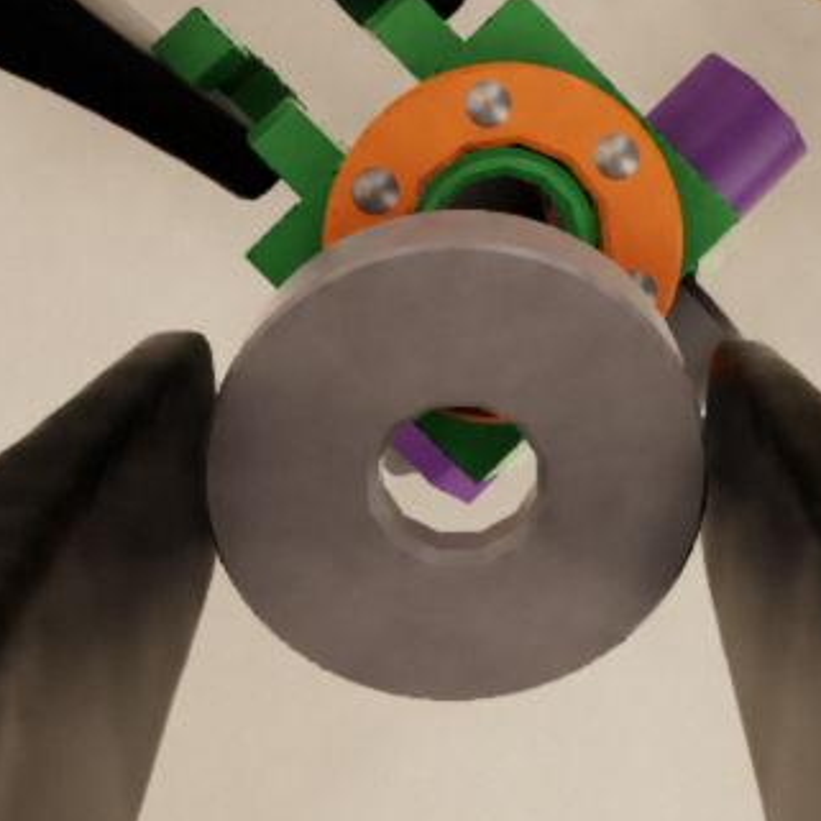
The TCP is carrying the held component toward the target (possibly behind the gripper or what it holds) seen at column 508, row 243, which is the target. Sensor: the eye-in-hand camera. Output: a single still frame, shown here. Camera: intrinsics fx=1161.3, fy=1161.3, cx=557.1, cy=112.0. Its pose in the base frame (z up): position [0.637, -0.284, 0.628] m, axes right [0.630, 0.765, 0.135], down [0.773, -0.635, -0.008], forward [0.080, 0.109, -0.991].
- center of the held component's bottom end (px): [461, 430]
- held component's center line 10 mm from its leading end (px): [458, 482]
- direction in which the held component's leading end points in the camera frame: [-0.06, -0.21, 0.98]
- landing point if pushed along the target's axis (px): [456, 409]
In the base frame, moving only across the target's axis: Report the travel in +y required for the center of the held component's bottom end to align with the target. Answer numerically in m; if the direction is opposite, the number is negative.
0.016
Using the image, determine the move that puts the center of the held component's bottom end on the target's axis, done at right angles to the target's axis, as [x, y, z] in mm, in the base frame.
[-10.3, 15.7, 0.0]
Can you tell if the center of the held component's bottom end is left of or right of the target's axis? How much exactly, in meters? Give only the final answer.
left, 0.006 m
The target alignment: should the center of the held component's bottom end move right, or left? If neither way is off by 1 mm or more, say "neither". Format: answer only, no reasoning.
right
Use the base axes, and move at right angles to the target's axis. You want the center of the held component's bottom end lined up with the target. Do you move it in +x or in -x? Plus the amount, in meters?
-x, 0.010 m
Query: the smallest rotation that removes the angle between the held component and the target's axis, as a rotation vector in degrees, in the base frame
[-11, -7, 0]
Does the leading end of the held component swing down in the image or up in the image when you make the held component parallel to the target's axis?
down
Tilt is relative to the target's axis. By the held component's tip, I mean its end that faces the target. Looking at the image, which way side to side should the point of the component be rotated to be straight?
Left
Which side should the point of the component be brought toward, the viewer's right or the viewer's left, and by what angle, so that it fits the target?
The viewer's left, 4.4°
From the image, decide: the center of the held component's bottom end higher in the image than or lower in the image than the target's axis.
lower
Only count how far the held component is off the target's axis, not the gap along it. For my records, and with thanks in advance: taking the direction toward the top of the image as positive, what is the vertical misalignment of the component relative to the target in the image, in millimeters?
-18 mm
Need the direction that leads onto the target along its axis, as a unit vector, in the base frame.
[0.00, 0.00, -1.00]
